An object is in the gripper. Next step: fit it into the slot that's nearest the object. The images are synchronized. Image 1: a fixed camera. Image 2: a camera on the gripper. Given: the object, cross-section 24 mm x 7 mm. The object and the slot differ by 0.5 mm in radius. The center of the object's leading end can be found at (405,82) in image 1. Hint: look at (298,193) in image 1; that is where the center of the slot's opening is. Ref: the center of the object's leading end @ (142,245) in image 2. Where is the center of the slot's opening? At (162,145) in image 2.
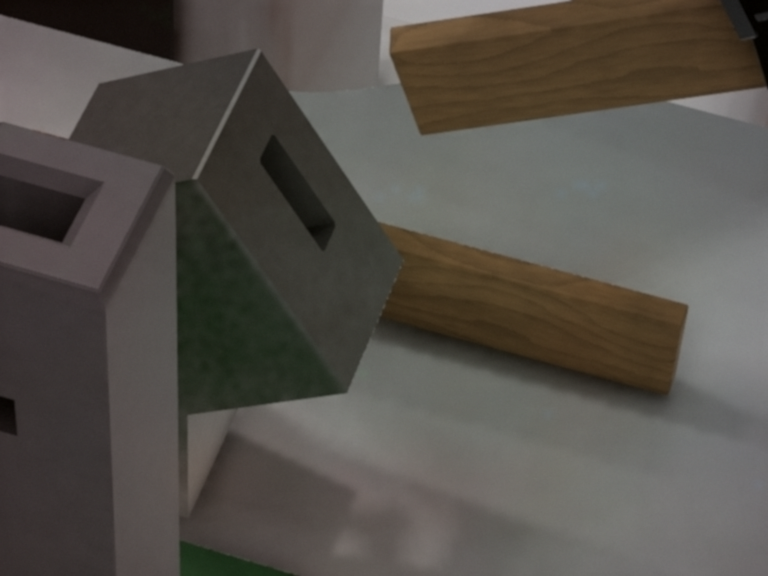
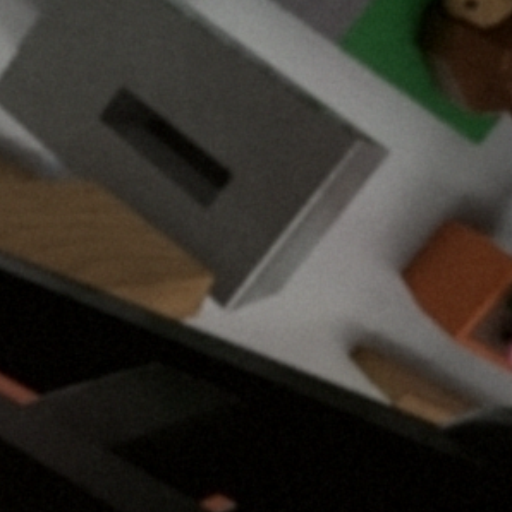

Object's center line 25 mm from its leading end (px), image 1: (538,63)
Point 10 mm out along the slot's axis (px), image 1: (341,185)
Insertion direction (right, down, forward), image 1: [-0.82, 0.13, 0.55]
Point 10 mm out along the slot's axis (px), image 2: (143,141)
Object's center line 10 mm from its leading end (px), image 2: (93,249)
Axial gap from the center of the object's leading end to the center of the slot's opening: 30.1 mm
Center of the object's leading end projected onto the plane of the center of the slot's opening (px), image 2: (203,238)
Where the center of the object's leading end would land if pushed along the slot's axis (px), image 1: (273,109)
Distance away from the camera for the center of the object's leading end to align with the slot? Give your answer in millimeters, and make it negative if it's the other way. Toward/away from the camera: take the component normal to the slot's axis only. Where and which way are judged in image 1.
2.7
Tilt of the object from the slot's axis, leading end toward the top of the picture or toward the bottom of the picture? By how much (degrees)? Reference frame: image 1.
3° up
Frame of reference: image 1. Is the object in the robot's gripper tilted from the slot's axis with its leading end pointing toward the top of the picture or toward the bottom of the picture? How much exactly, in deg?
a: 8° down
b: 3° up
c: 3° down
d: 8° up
b
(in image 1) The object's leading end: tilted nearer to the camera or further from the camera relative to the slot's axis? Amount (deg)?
21° nearer
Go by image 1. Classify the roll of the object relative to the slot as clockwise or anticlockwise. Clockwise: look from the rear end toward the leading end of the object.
Anticlockwise
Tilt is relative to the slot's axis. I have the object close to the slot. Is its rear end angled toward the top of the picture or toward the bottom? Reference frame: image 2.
Bottom
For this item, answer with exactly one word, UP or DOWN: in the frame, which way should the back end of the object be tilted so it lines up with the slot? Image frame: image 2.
UP
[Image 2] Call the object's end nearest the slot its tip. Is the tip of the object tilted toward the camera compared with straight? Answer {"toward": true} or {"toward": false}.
{"toward": true}
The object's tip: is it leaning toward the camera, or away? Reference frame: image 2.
toward
